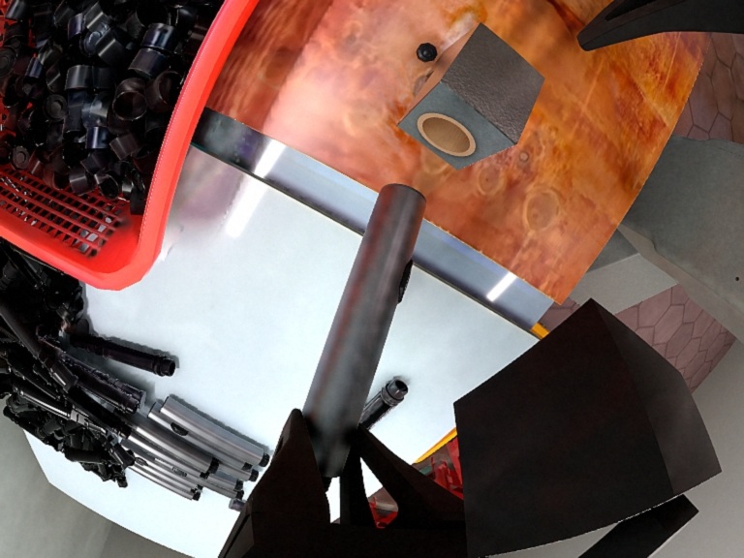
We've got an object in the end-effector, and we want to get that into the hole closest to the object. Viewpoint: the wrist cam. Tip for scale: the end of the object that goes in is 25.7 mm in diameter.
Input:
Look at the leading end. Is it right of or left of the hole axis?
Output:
Left
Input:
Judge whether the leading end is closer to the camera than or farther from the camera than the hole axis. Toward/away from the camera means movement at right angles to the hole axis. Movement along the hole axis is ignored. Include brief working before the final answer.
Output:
Leading end at (403, 197), hole at (445, 135)
Gap along the axis ≈ 36.5 mm
Pushed straight in, it lands at (433, 146)
Its miss has a component of 15.3 px farther from the camera
Scale that way ≈ 0.92 px/mm
Offset = 15.3 / 0.92 = 16.6 mm
So: Farther
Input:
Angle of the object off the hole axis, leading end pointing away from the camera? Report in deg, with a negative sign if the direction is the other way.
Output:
12
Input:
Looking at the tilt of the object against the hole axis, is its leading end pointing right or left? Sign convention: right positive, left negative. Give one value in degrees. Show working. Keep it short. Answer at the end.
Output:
Leading end at (403, 197)
50 mm back along its center line: (374, 284)
If it were straight, that would be at (355, 279)
The difference has a component of 18.5 px right
At about 2.05 px/mm, that's 18.5 / 2.05 = 9.0 mm
Its back end leans asin(9.0 / 50) = 10° that way, so its leading end points left
So: -10
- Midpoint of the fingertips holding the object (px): (321, 423)
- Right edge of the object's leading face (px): (425, 206)
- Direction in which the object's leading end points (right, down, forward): [0.31, -0.91, 0.28]
